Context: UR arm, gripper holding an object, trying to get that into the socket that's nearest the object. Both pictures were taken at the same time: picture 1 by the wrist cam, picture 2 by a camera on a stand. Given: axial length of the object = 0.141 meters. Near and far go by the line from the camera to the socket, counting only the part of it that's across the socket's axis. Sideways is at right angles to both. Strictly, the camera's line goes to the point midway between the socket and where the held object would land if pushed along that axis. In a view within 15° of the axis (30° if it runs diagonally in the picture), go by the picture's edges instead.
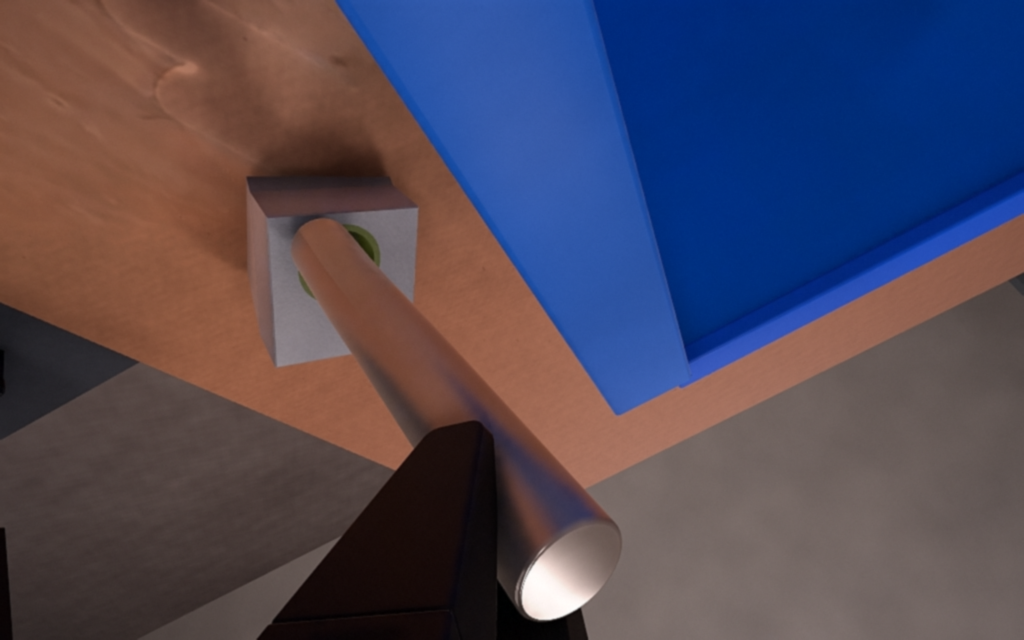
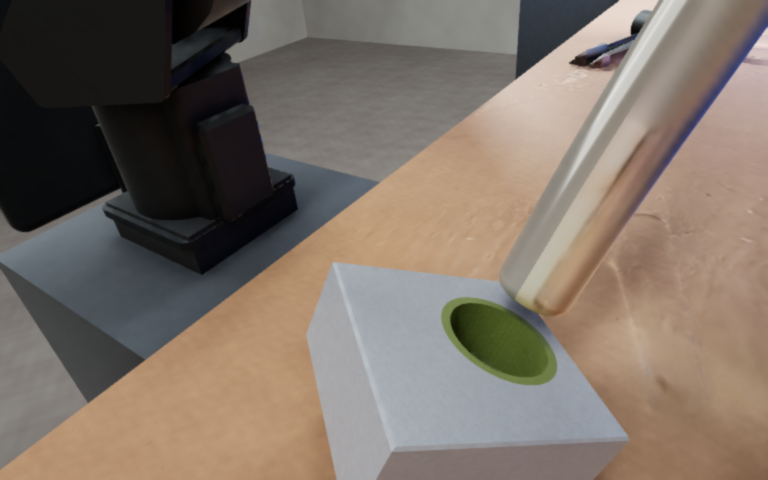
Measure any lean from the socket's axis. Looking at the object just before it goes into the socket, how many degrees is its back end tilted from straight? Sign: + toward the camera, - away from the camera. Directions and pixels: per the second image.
-3°
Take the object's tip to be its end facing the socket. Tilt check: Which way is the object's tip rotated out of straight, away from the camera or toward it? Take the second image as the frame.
The tip is rotated 3° toward the camera.
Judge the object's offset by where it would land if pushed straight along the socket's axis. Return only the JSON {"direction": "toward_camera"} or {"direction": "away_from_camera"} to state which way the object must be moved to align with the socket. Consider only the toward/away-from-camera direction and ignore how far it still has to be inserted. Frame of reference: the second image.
{"direction": "toward_camera"}
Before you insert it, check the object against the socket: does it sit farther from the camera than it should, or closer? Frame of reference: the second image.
Farther
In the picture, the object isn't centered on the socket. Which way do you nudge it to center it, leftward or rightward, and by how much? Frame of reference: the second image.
Leftward, 0.8 mm
